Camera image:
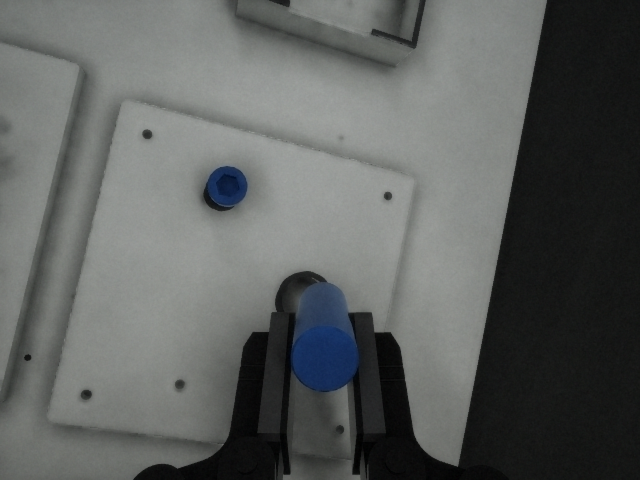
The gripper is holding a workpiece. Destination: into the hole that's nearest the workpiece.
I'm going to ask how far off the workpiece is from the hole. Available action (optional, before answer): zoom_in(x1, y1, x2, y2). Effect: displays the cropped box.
zoom_in(220, 200, 430, 410)
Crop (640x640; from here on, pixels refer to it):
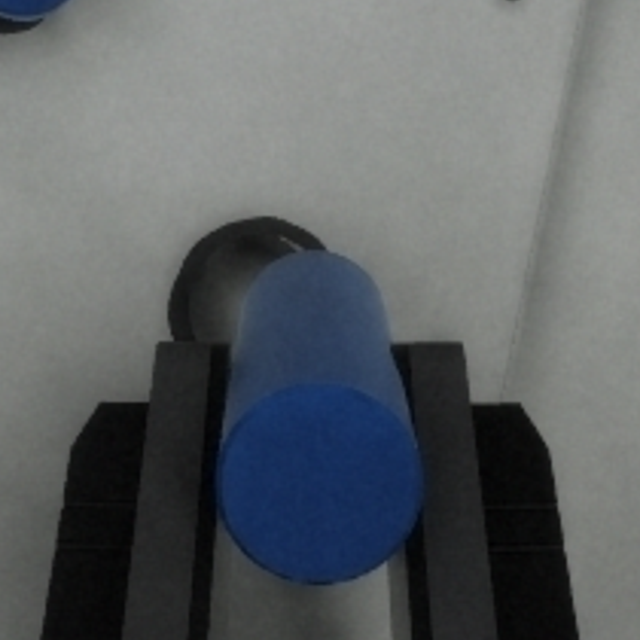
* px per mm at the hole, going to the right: 8.1
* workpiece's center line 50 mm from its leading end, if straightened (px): (468, 395)
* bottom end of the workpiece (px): (313, 321)
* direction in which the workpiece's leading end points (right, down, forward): [0.00, -0.12, 0.99]
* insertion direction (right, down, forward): [-0.23, 0.01, 0.97]
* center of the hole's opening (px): (260, 306)
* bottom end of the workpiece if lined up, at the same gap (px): (295, 324)
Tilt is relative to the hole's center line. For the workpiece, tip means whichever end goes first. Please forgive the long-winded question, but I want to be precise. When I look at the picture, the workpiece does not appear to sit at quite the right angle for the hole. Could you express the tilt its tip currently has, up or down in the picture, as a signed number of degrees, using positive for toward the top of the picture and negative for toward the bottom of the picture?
+7.7°
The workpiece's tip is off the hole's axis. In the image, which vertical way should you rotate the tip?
Down
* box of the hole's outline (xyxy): [189, 234, 330, 378]
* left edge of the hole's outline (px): (188, 307)
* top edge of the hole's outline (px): (260, 233)
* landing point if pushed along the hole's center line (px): (276, 303)
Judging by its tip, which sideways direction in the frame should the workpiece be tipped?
Left
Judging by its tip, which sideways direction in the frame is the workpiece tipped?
Right
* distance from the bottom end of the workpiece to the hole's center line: 2.0 mm
